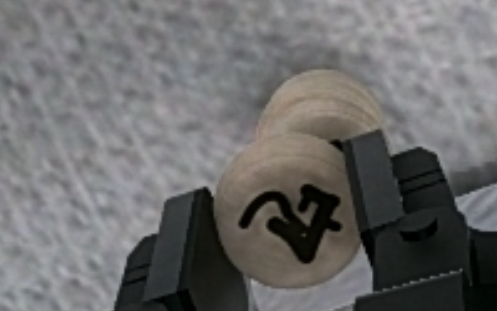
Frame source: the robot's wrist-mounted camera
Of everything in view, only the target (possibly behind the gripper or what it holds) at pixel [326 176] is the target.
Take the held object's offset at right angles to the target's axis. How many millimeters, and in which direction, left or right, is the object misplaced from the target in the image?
6 mm, left

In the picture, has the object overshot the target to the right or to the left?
It has overshot to the left.

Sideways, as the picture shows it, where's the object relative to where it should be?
Too far left

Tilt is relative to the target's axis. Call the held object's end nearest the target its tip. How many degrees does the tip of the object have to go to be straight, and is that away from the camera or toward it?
7°, away from the camera

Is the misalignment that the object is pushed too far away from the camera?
No

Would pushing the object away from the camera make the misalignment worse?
No
